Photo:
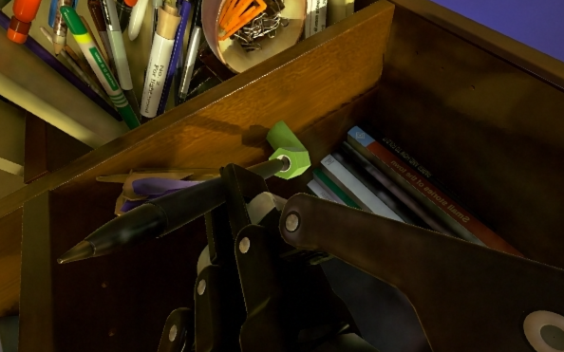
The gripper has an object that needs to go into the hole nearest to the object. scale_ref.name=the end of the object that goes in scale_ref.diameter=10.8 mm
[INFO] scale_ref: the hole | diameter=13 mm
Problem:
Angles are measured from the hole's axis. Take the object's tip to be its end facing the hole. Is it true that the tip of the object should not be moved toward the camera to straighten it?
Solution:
No
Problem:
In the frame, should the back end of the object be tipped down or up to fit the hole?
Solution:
up
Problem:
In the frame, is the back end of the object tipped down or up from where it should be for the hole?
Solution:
down
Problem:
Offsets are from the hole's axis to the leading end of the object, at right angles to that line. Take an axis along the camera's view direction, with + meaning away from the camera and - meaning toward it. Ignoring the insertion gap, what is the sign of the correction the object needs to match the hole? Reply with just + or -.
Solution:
+
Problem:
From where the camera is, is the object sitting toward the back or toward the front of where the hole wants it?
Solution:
front
